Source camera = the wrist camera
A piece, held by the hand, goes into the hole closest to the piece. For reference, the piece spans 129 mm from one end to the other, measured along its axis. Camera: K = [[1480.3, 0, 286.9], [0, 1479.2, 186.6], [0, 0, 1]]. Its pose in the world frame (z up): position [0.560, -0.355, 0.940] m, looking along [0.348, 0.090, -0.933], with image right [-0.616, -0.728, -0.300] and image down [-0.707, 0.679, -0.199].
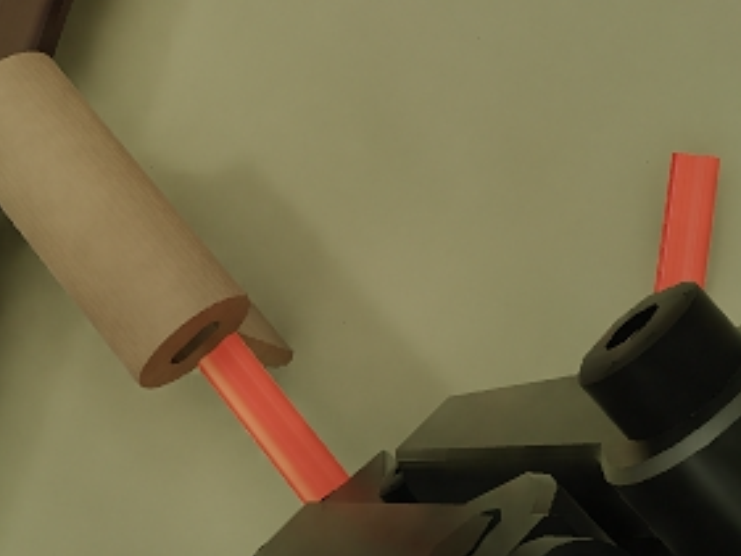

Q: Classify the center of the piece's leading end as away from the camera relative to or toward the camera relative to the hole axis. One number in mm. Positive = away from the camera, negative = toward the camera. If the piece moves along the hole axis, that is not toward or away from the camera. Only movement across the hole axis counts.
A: +1.9
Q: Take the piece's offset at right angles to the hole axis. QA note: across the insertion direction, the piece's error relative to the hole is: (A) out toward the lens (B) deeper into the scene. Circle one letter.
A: B
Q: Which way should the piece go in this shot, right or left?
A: It should go left.
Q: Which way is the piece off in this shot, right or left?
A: It's off to the right.
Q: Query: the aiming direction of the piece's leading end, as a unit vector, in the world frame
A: [1.00, -0.01, -0.01]
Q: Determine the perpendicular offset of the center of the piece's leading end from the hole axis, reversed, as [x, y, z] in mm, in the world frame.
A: [0.0, 1.1, 2.2]
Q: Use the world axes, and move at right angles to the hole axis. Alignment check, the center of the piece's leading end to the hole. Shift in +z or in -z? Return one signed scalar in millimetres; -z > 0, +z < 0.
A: -2.2
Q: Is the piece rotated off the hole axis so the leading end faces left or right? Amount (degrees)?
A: 1° right
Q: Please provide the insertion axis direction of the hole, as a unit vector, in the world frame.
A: [1.00, 0.00, 0.00]
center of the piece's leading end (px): (217, 350)
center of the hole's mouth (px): (195, 342)
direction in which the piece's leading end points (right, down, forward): [-0.60, -0.71, 0.35]
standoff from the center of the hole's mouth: 1.9 mm
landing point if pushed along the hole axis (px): (208, 338)
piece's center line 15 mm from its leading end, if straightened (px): (290, 441)
